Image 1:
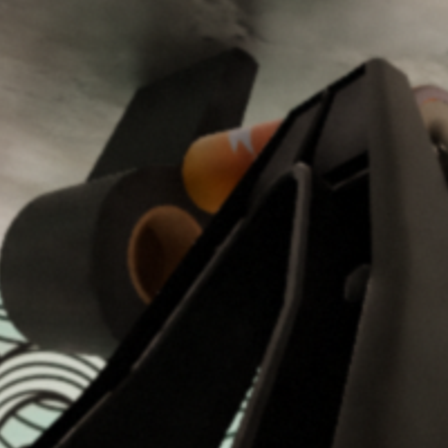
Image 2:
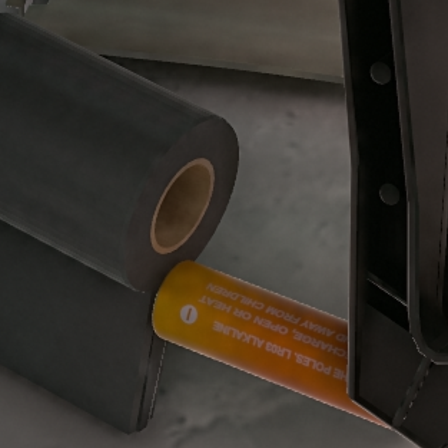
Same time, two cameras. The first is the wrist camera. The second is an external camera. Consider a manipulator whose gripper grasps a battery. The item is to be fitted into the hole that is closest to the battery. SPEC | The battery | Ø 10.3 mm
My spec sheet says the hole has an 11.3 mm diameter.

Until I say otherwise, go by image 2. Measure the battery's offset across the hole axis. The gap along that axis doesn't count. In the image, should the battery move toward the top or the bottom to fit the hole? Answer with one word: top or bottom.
top

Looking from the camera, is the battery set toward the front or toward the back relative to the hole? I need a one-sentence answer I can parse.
It is set toward the back.

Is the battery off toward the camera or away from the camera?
away from the camera

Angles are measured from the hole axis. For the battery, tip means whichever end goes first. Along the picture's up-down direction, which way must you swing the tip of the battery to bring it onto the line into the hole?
Upward
